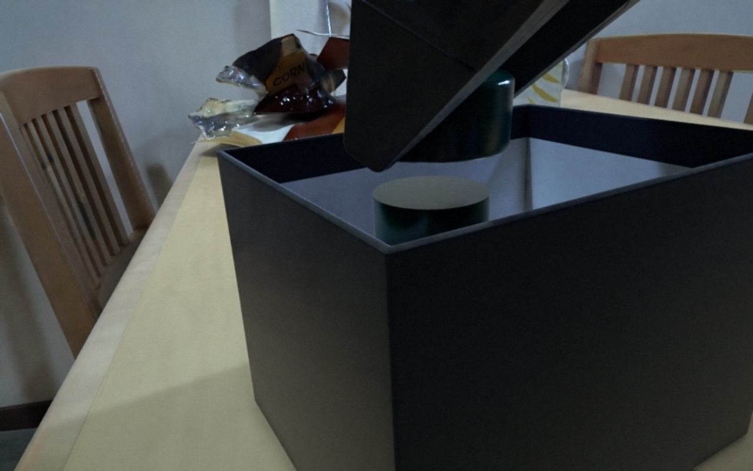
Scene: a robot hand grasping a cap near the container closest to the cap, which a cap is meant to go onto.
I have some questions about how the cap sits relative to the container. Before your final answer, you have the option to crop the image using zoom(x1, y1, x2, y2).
zoom(300, 30, 570, 300)
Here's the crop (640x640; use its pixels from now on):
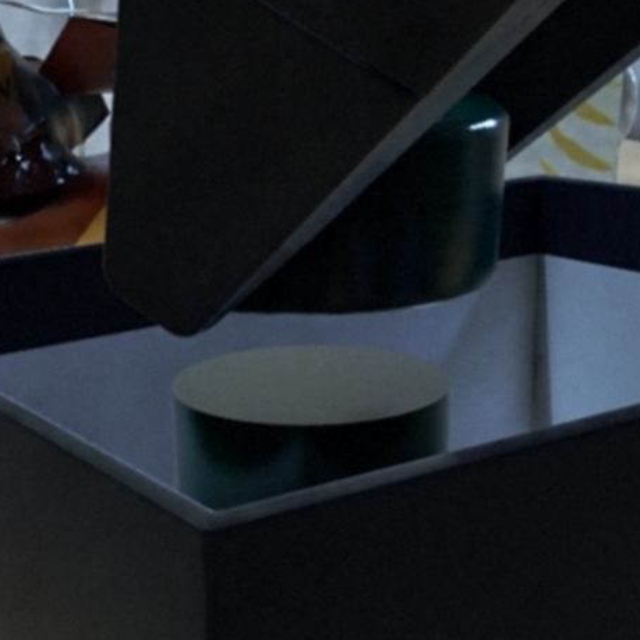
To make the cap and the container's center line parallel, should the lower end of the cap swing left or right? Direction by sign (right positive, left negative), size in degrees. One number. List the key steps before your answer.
Lower end at [304, 274]
10 mm back along its center line: [305, 178]
If it were straight, that would be at [303, 178]
The difference has a component of 2.1 px right
At about 9.79 px/mm, that's 2.1 / 9.79 = 0.2 mm
Its rear end leans asin(0.2 / 10) = 1° that way, so its lower end points left
=> +1
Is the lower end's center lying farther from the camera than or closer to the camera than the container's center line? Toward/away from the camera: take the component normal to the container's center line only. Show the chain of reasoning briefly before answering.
Lower end at [304, 274], container at [309, 381]
Gap along the axis ≈ 12.7 mm
Pushed straight on, it lands at [305, 390]
Its miss has a component of 9.4 px closer to the camera
Scale that way ≈ 2.59 px/mm
Offset = 9.4 / 2.59 = 3.6 mm
=> Closer
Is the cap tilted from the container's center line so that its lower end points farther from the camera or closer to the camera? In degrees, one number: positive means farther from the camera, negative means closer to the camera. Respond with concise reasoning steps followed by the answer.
If it were straight, the cap would be seen about 78° from end-on
It's seen about 79° from end-on
Its rear end leans 79 - 78 = 1° farther from the camera, so its lower end points closer to the camera
=> -1
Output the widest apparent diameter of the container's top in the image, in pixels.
281 px
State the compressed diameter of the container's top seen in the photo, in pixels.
79 px
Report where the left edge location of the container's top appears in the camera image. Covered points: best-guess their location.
[170, 383]
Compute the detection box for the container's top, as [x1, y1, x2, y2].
[170, 345, 451, 424]
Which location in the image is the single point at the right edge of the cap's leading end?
[495, 274]
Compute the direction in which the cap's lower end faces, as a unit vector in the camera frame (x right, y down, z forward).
[0.02, 0.94, 0.35]
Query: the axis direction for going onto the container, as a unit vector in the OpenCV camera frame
[0.04, 0.93, 0.35]
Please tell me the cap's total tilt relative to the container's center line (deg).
1 degree
